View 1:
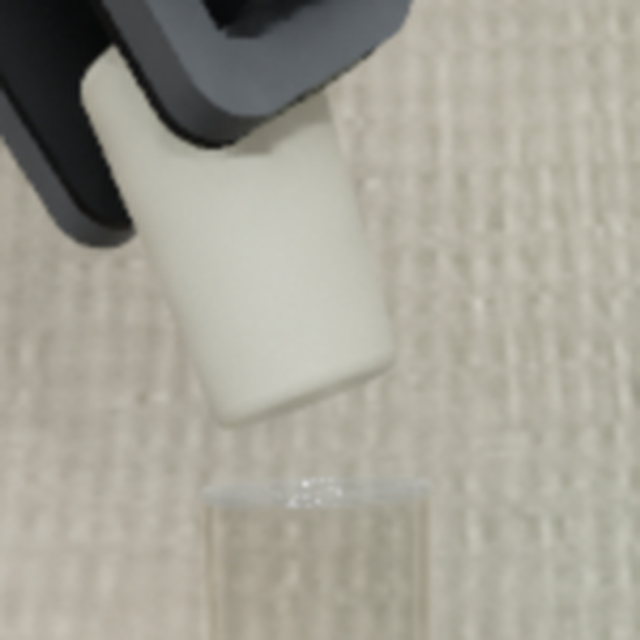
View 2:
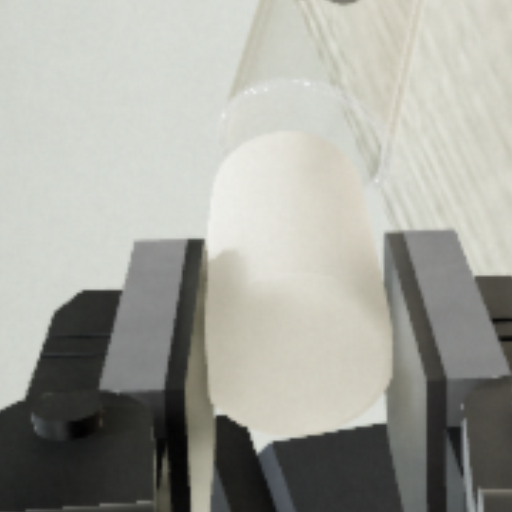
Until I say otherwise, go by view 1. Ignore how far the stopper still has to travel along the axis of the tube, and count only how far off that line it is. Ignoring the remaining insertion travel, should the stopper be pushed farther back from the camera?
Yes.
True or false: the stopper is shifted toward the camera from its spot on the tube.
True
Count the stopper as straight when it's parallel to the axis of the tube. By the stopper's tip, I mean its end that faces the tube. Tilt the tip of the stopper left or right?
Left
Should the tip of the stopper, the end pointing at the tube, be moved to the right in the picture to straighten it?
No
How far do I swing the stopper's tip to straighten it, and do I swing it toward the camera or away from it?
4.6°, away from the camera
